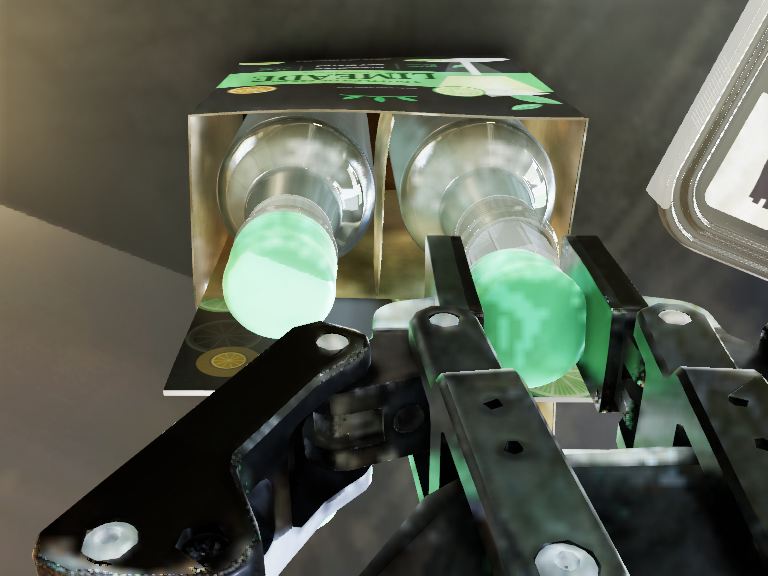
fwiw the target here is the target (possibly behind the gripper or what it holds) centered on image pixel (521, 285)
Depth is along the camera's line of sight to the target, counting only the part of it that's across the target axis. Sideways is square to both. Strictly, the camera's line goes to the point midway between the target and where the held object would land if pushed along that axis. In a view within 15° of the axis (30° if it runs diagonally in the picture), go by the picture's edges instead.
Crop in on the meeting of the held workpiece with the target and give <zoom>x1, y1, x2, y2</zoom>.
<zoom>390, 160, 600, 370</zoom>
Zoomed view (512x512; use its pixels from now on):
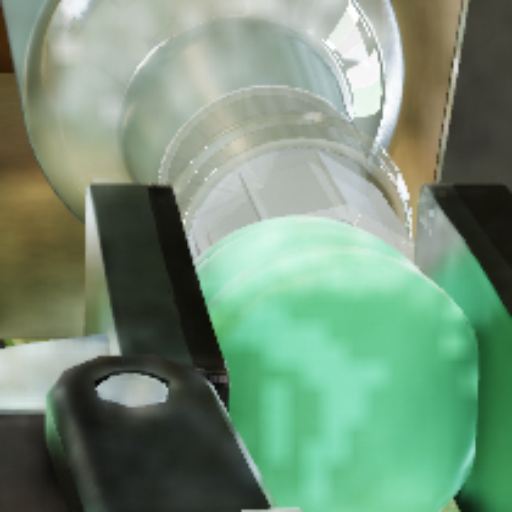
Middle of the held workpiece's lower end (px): (293, 353)
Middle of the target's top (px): (321, 305)
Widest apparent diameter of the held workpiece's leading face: 285 px
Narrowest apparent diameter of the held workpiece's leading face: 268 px
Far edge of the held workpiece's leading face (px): (351, 473)
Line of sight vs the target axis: 27°
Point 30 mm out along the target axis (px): (398, 461)
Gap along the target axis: 0.99 cm
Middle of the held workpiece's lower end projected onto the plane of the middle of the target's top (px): (273, 307)
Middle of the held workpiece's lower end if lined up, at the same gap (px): (343, 351)

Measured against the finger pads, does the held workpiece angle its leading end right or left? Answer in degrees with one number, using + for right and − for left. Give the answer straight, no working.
-1

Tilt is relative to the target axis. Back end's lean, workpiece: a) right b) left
a

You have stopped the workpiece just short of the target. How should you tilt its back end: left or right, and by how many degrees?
Left, 5°

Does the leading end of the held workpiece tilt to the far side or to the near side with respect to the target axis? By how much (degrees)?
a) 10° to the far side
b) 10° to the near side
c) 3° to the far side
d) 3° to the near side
a

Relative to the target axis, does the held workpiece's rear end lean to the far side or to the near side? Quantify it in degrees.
Near side, 10°
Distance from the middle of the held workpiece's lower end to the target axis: 0.45 cm
